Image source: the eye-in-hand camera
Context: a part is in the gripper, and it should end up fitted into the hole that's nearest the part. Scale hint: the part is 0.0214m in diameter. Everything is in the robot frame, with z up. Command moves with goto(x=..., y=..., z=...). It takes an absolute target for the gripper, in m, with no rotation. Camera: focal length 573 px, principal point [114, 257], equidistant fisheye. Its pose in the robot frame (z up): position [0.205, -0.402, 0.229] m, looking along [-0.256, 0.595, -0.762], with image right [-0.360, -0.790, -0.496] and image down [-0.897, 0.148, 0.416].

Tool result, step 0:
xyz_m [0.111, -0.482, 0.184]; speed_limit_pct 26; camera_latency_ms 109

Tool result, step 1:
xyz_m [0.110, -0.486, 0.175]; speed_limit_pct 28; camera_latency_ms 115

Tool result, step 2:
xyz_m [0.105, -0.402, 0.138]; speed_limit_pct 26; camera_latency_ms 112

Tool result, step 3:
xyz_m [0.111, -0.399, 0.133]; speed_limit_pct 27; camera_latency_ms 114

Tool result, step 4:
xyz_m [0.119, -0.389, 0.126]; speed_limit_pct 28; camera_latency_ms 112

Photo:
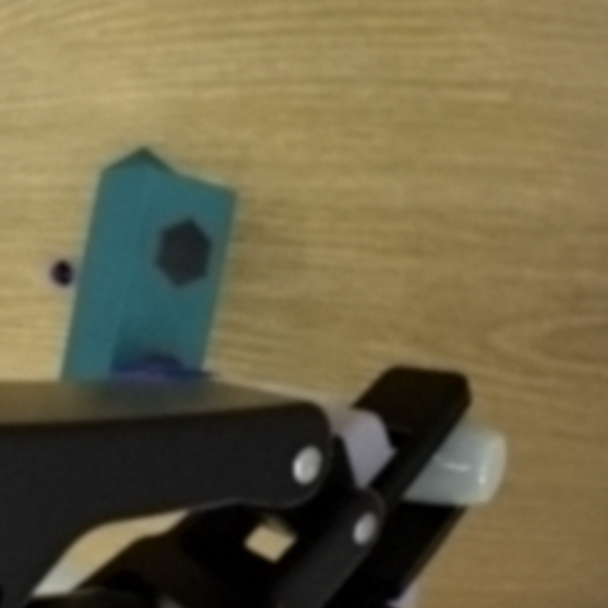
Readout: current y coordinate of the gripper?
-0.389
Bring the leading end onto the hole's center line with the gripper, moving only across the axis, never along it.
goto(x=0.111, y=-0.395, z=0.116)
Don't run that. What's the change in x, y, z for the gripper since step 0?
[0.008, 0.093, -0.058]
